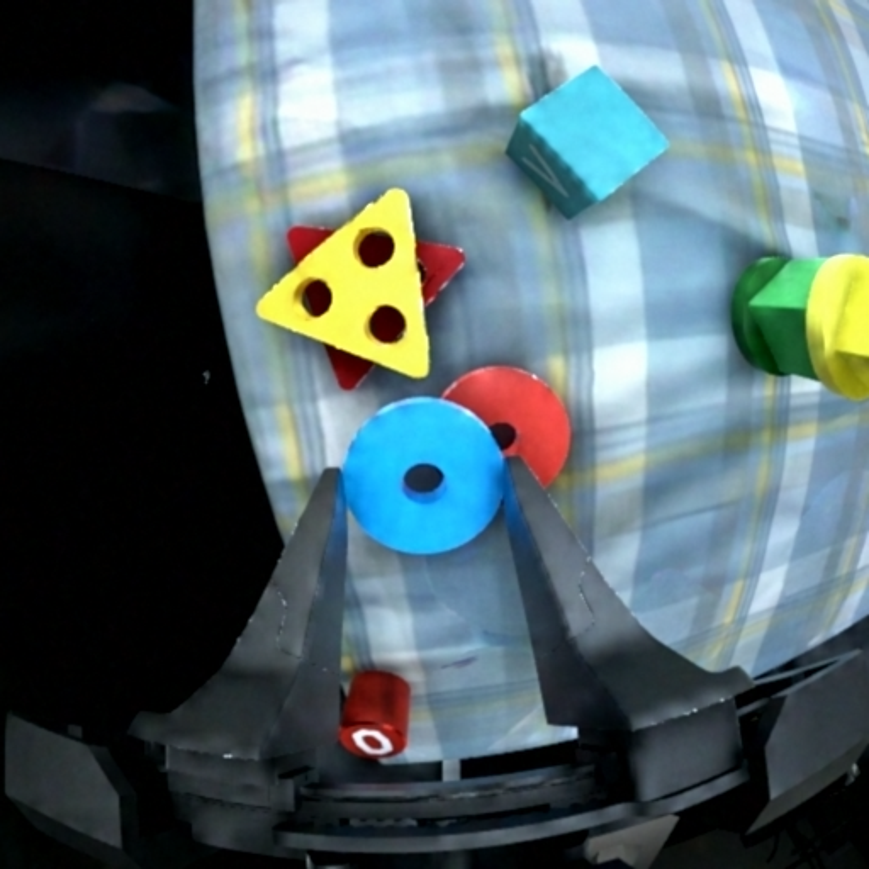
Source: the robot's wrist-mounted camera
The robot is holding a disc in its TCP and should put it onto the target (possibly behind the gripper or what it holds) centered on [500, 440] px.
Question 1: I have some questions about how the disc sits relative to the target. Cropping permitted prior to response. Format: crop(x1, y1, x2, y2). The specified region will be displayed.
crop(90, 220, 580, 710)
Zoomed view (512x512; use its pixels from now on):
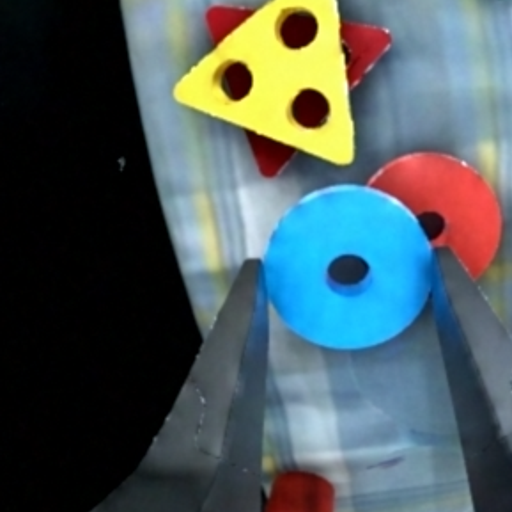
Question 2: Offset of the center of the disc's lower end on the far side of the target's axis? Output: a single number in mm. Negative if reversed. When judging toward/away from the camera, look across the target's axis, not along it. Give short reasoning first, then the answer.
Leading end at x=347, y=264, target at x=429, y=230
Gap along the axis ≈ 12.2 mm
Pushed straight on, it lands at x=349, y=250
Its miss has a component of 7.2 px away from the camera
Scale that way ≈ 3.24 px/mm
Offset = 7.2 / 3.24 = 2.2 mm
=> 2.2
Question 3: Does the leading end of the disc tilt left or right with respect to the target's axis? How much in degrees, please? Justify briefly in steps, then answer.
Leading end at x=347, y=264
10 mm back along its center line: x=348, y=279
If it were straight, that would be at x=346, y=279
The difference has a component of 2.4 px right
At about 3.97 px/mm, that's 2.4 / 3.97 = 0.6 mm
Its tail end leans asin(0.6 / 10) = 3° that way, so its leading end points left
=> Left, 3°
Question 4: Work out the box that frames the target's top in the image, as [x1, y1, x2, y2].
[355, 156, 500, 297]
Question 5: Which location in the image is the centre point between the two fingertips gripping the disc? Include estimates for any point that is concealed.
x=343, y=262
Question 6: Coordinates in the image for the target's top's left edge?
x=354, y=242
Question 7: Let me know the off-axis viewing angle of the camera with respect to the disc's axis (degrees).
22°
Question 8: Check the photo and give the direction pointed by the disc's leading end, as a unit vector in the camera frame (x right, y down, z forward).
[-0.05, -0.28, 0.96]
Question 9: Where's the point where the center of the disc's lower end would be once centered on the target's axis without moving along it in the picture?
x=434, y=244
